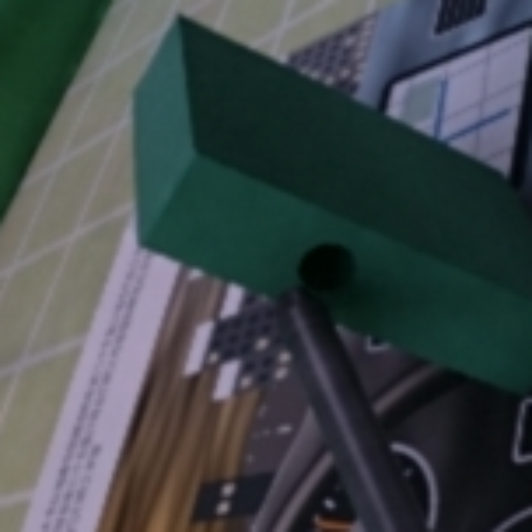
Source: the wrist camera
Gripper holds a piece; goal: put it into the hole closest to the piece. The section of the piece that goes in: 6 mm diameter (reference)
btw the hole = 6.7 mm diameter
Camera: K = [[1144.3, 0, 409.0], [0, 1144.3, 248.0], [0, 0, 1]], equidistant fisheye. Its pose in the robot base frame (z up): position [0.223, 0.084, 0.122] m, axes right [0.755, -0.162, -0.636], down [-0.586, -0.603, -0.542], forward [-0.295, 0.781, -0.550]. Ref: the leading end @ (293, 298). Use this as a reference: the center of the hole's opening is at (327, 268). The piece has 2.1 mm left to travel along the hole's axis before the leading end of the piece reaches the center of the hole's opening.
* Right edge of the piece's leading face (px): (313, 290)
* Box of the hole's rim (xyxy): [298, 243, 356, 291]
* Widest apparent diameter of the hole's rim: 59 px
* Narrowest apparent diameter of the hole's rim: 47 px
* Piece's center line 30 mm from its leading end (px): (388, 510)
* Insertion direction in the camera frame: [-0.22, -0.56, 0.80]
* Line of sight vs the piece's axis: 49°
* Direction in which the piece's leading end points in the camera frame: [-0.37, -0.67, 0.65]
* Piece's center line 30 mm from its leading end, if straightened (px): (339, 486)
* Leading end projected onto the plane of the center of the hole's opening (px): (291, 287)
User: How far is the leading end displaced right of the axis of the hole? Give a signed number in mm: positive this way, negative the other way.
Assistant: -4.6
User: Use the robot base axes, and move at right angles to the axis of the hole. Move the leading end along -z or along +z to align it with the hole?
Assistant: -z
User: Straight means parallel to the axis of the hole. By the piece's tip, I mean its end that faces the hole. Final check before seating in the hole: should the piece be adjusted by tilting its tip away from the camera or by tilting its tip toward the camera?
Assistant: It should be adjusted by tilting its tip 12° away from the camera.
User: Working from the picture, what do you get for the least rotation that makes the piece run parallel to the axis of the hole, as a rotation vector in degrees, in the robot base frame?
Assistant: [-14, -1, 0]
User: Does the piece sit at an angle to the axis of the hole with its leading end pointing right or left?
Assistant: Left
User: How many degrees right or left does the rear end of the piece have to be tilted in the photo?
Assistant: 8° left.
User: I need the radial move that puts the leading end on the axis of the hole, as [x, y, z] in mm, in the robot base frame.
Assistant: [4.6, 0.4, -1.2]
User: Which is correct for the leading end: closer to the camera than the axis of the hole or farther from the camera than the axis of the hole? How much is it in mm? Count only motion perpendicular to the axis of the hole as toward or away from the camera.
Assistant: Farther, 1.4 mm
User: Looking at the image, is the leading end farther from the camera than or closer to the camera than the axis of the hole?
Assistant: Farther
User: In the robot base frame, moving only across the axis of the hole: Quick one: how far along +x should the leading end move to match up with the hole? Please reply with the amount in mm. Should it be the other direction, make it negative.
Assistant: 4.6
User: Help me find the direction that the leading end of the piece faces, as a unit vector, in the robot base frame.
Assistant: [-0.08, 0.97, 0.24]
